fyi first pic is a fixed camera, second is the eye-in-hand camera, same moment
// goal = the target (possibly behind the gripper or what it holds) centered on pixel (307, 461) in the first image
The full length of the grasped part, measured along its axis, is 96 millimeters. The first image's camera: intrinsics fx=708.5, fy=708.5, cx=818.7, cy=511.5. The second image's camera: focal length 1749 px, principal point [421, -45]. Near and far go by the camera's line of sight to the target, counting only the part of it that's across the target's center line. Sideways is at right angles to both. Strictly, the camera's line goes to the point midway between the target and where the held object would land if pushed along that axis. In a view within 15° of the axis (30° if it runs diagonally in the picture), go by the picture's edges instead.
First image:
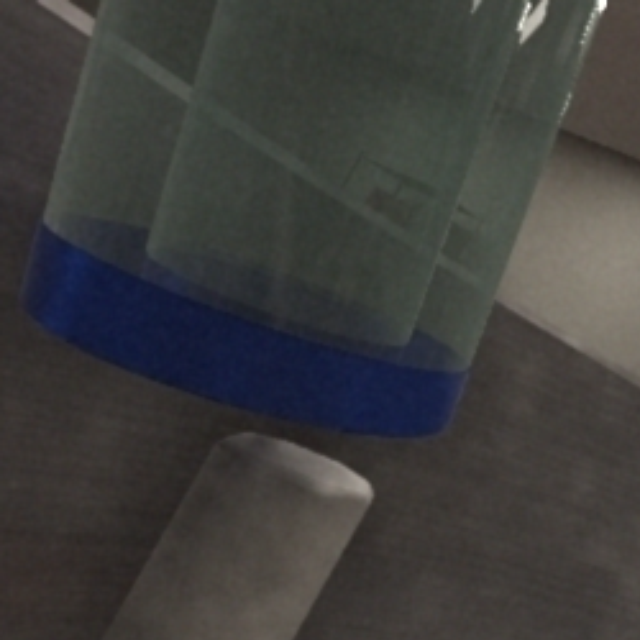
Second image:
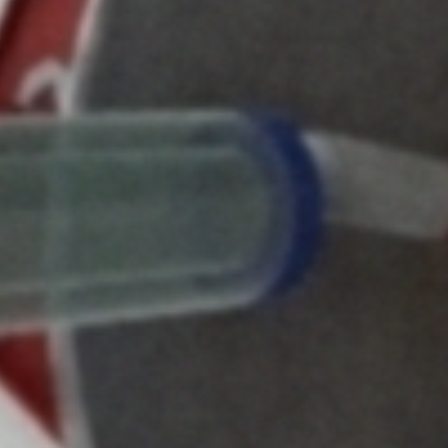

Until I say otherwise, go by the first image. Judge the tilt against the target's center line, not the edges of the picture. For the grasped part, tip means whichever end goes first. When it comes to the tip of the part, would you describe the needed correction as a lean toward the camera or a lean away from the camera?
Toward
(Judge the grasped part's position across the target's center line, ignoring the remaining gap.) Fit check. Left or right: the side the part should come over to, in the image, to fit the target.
Right
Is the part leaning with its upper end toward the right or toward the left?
Its upper end is leaning toward the left.
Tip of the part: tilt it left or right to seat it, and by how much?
Left by 9°
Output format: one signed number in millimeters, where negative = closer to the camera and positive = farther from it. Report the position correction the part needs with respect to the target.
2.9
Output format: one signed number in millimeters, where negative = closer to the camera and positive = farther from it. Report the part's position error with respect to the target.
-2.9
